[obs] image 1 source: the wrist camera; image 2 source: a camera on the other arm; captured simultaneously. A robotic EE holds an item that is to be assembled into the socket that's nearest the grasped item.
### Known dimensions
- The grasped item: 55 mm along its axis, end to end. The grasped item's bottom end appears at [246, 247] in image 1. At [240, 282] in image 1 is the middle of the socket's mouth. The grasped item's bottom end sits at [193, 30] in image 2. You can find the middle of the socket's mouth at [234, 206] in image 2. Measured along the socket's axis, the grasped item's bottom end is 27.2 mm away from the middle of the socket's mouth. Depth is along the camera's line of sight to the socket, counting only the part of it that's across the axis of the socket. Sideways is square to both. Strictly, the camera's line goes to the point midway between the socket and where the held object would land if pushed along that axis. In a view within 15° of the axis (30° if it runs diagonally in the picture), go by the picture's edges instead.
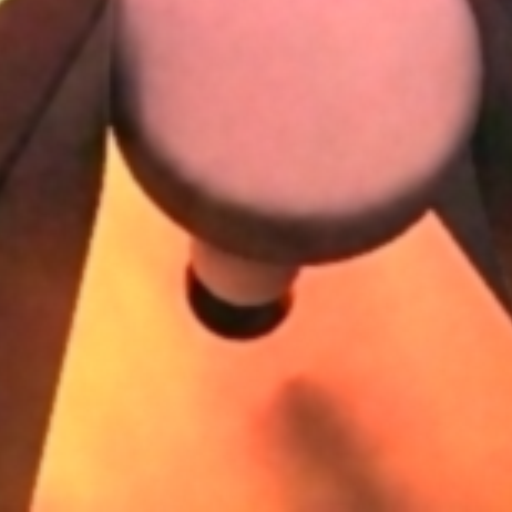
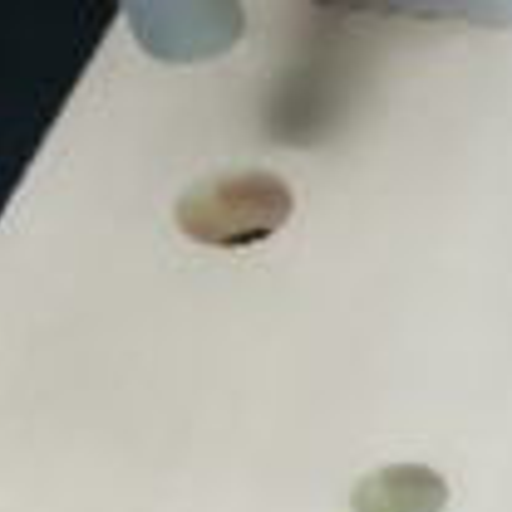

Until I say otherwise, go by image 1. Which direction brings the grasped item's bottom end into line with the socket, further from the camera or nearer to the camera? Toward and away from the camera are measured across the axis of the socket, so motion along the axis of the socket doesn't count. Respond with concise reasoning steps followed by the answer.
Image 1: leading end at [246, 247], socket at [240, 282]
Image 2: leading end at [193, 30], socket at [234, 206]
Let g be the gap along the axis, d the offset away from image 1's camera, and s the offset to the right in image 1
s ≈ 0.8 mm
In image 1 it looks 4.0 mm out along the axis: 0.28 g + 0.96 d - 0.01 s = 4.0
In image 2 it looks 22.2 mm out along the axis: 0.76 g - 0.27 d + 0.59 s = 22.2
Solving: g = 27.2 mm, d = -3.8 mm
=> Further
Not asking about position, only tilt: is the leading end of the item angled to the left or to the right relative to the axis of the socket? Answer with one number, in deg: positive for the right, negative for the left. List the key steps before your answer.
Leading end at [246, 247]
50 mm back along its center line: [291, 62]
If it were straight, that would be at [248, 65]
The difference has a component of 43.1 px to the right
At about 11.29 px/mm, that's 43.1 / 11.29 = 3.8 mm
Its tail end leans asin(3.8 / 50) = 4° that way, so its leading end points to the left
=> -4
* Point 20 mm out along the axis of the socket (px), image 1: [240, 236]
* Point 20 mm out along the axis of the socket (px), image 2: [189, 91]
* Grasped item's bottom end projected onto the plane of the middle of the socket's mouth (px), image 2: [252, 189]
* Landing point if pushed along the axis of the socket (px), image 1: [245, 310]
